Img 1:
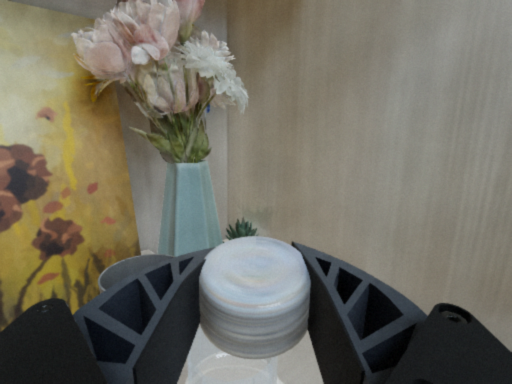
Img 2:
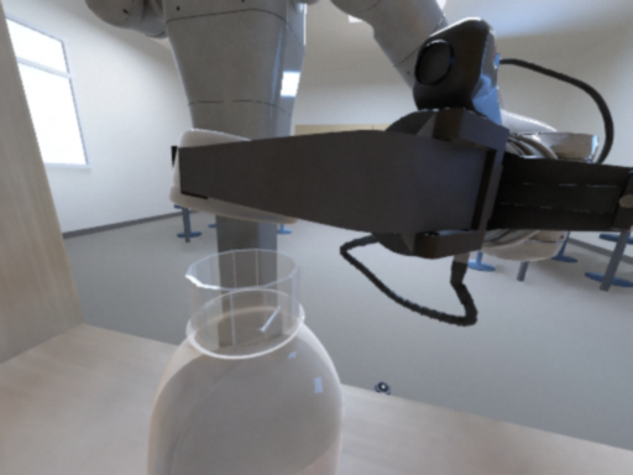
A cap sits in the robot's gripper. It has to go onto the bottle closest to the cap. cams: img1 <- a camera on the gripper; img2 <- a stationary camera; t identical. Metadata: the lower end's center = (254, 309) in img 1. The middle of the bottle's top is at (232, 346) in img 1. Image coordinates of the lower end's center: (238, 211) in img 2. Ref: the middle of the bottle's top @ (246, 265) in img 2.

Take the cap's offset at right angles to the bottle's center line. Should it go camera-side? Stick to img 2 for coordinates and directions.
Yes.
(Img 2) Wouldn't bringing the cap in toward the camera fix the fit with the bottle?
Yes
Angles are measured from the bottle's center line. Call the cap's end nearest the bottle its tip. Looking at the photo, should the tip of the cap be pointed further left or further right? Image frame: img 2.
It should be pointed further right.
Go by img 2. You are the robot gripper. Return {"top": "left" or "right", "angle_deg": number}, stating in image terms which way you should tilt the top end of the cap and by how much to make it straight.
{"top": "left", "angle_deg": 11}
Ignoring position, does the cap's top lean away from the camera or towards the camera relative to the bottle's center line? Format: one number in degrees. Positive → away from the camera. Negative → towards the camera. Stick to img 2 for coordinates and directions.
3
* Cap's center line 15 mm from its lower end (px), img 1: (255, 278)
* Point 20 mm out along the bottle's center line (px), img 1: (232, 300)
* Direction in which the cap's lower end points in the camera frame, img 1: [-0.01, 0.91, 0.42]
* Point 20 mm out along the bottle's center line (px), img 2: (244, 204)
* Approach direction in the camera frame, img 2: [-0.04, 0.97, 0.26]
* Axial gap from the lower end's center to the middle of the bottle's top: 16.6 mm
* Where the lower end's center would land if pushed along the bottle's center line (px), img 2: (241, 257)
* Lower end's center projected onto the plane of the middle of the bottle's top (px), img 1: (254, 347)
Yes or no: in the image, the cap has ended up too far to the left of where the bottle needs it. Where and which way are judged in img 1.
No
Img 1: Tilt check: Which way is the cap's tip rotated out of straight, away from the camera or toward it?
The tip is rotated 11° away from the camera.
